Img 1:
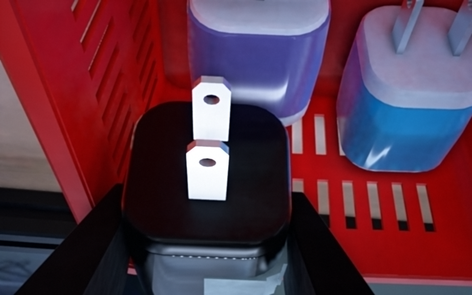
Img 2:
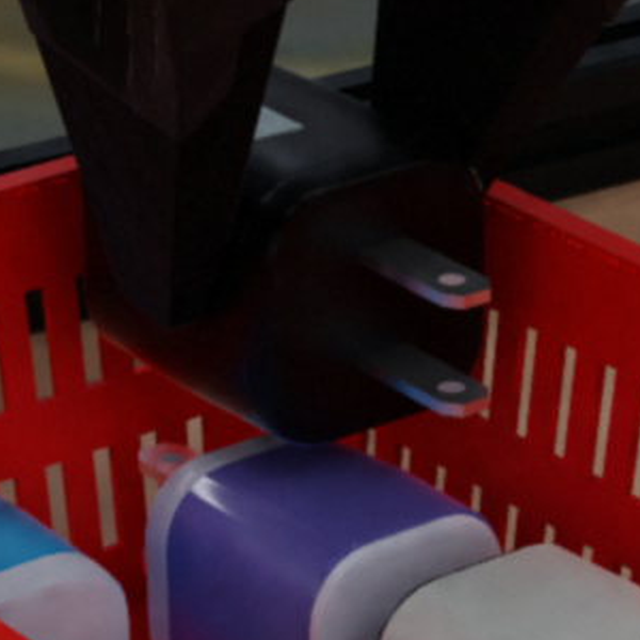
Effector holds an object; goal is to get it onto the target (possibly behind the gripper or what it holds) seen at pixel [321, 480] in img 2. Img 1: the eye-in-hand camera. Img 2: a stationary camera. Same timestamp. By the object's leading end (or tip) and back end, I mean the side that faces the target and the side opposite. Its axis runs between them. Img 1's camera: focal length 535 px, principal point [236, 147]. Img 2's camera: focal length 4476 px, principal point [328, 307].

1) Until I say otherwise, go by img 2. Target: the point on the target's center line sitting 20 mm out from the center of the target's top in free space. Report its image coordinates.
[317, 314]
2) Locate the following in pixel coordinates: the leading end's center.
[281, 379]
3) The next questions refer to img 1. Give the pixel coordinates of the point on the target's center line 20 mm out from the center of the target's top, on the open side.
[255, 172]
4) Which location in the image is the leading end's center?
[212, 148]
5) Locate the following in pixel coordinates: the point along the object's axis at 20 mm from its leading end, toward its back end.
[207, 227]
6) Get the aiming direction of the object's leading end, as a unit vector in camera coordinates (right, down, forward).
[0.02, -0.83, 0.56]
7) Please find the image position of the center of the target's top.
[255, 88]
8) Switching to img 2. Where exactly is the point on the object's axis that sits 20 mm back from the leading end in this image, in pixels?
[280, 218]
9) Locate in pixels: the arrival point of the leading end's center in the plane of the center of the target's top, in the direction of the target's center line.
[282, 404]
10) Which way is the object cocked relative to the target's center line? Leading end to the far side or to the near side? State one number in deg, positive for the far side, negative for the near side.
0
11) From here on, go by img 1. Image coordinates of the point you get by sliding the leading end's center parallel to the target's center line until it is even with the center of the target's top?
[212, 137]
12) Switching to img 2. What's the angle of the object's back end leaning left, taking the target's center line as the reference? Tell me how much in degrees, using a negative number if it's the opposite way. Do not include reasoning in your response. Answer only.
-1
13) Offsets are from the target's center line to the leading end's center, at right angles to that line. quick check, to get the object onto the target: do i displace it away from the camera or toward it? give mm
toward the camera, 20.1 mm
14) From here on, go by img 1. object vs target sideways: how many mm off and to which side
9.0 mm, left
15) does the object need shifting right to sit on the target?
yes
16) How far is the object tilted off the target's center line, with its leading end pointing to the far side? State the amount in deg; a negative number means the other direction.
1
